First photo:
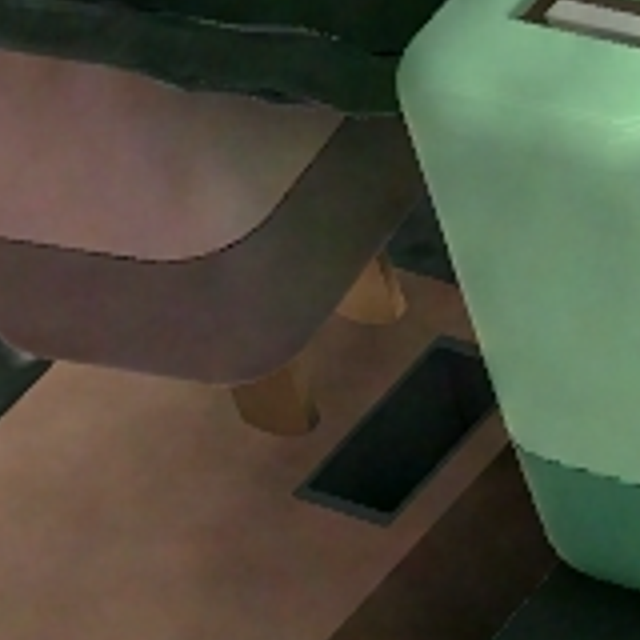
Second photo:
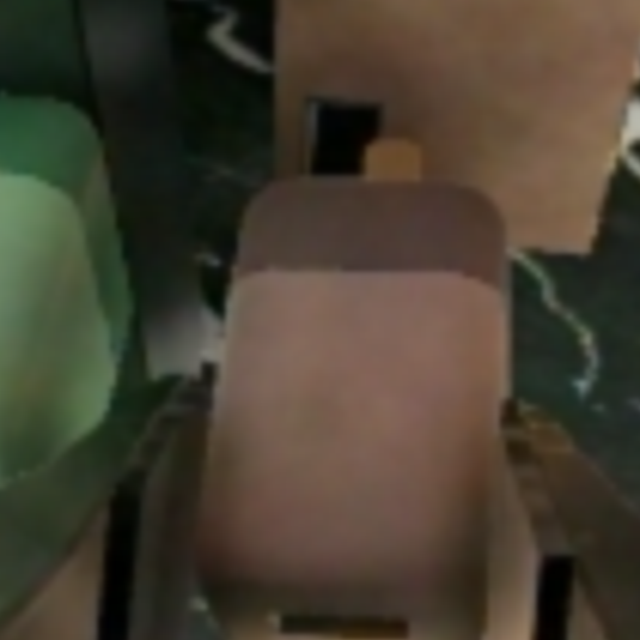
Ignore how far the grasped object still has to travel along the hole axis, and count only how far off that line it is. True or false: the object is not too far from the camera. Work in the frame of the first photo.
False
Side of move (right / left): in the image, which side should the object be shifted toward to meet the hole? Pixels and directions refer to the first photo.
Right
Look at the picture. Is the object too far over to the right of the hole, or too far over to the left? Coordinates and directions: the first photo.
left
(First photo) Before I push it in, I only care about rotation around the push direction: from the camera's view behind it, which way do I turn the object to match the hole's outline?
Clockwise
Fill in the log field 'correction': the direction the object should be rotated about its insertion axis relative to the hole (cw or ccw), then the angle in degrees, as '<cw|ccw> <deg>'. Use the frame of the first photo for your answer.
cw 8
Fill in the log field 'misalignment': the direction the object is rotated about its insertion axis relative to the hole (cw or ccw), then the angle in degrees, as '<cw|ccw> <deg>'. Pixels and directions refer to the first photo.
ccw 8
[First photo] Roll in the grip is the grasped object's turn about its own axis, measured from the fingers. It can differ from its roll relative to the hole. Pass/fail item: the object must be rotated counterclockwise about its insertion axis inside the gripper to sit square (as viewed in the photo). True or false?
False
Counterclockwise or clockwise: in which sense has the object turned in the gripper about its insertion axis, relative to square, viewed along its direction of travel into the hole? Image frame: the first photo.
Counterclockwise
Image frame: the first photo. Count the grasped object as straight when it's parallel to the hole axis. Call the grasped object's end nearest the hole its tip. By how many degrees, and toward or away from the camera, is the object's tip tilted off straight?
2 degrees, toward the camera.
